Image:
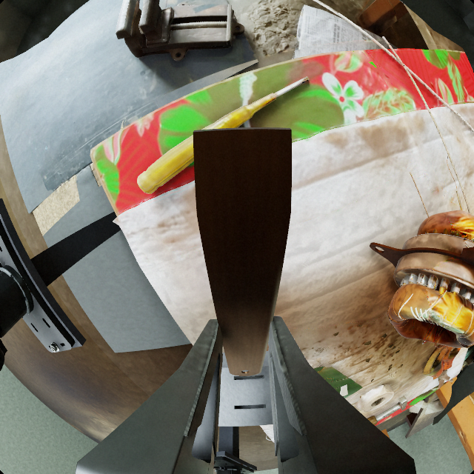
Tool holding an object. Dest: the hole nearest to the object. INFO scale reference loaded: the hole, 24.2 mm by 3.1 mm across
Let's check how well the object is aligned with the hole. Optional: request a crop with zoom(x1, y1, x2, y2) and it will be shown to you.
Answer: zoom(210, 320, 310, 420)
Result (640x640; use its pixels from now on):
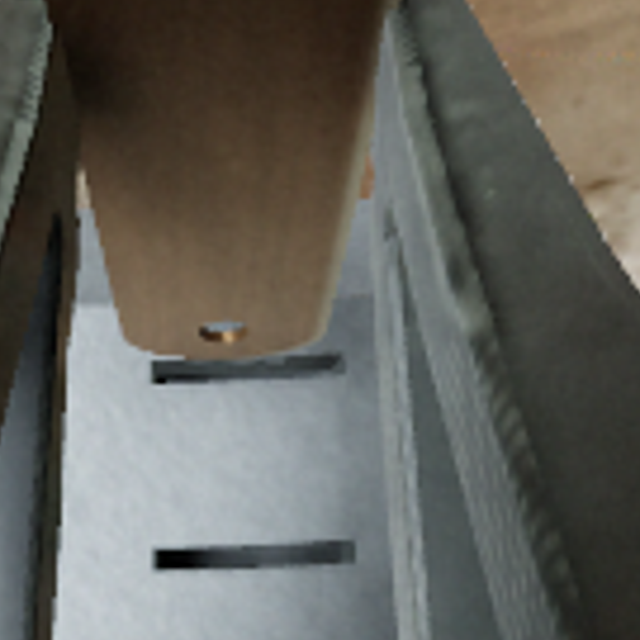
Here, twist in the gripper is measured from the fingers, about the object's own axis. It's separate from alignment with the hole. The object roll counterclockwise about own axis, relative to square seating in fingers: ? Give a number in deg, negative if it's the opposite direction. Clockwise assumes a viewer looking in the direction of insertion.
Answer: 0.9
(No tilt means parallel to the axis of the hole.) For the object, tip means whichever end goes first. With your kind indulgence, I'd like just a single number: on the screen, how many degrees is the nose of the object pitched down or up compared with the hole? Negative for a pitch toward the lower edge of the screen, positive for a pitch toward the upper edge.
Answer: -6.6°
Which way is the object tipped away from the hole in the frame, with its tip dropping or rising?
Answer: dropping
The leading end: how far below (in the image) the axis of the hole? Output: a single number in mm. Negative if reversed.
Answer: -0.7
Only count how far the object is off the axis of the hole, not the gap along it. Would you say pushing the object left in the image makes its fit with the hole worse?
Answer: Yes
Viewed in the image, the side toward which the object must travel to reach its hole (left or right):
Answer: Right
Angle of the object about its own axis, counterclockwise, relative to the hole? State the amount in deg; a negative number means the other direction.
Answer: -0.6
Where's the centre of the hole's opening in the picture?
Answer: (247, 369)
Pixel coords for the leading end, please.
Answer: (224, 354)
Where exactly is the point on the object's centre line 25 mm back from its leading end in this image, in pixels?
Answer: (224, 297)
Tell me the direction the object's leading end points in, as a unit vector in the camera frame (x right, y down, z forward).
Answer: [0.03, 0.75, 0.66]
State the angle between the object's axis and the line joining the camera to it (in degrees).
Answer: 14.2
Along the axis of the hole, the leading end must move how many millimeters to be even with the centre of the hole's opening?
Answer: Hard to tell when looking along the axis: probably 0 to 19 mm. A side view would help.
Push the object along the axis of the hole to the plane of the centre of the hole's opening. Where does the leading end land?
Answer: (223, 364)
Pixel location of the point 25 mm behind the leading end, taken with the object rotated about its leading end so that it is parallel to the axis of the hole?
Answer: (227, 323)
